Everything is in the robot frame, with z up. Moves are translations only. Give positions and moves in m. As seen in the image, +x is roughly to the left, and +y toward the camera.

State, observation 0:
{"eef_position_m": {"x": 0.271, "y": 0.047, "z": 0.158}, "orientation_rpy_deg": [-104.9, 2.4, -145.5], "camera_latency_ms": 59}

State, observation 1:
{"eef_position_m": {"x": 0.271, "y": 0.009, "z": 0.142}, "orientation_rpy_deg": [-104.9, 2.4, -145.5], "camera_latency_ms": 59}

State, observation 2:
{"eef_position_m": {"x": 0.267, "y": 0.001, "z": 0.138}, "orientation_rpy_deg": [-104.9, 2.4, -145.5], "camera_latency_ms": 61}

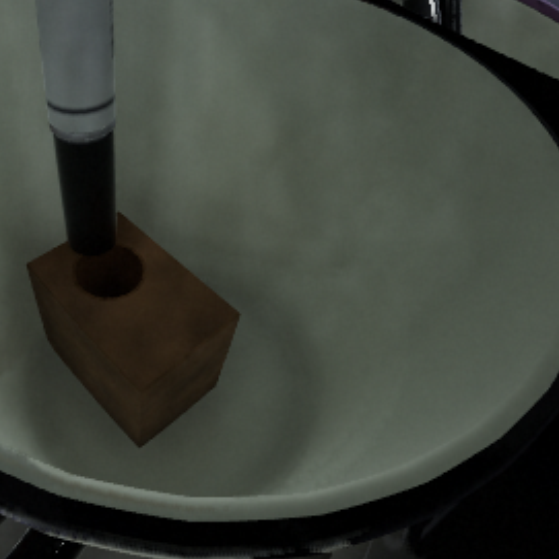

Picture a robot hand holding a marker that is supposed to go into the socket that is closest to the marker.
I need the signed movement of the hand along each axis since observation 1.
{"x": -0.004, "y": -0.008, "z": -0.004}
